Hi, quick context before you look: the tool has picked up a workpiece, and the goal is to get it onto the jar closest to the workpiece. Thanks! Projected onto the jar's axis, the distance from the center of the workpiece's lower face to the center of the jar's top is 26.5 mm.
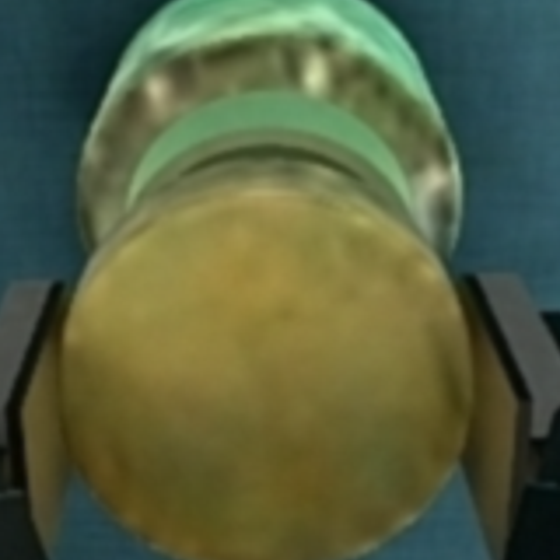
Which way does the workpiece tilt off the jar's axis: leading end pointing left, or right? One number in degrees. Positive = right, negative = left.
-0.8
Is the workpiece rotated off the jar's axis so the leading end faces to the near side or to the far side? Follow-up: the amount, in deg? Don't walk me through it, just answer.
far side, 10.4°
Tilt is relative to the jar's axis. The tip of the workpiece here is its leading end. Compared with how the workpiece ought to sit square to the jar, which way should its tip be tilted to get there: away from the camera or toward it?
Toward it
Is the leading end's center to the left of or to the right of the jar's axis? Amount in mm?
left, 0.4 mm
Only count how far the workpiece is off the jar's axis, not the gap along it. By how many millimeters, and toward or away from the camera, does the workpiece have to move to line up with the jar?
3.5 mm away from the camera.
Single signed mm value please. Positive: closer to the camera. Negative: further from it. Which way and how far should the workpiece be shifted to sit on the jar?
-3.5
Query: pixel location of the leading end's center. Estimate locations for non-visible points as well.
[264, 348]
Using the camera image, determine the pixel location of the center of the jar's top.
[268, 267]
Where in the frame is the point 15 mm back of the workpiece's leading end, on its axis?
[265, 399]
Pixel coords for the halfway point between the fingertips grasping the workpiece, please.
[265, 367]
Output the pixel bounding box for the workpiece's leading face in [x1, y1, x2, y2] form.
[69, 157, 457, 519]
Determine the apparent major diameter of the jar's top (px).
304 px
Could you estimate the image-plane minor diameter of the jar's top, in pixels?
265 px
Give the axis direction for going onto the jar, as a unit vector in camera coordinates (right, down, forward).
[0.05, -0.47, 0.88]
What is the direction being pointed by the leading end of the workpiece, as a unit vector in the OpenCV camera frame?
[0.04, -0.31, 0.95]
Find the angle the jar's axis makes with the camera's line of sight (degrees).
28.8°
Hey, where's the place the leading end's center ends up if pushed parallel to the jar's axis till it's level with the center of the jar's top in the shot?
[265, 245]
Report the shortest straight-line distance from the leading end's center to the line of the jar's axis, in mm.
3.5 mm
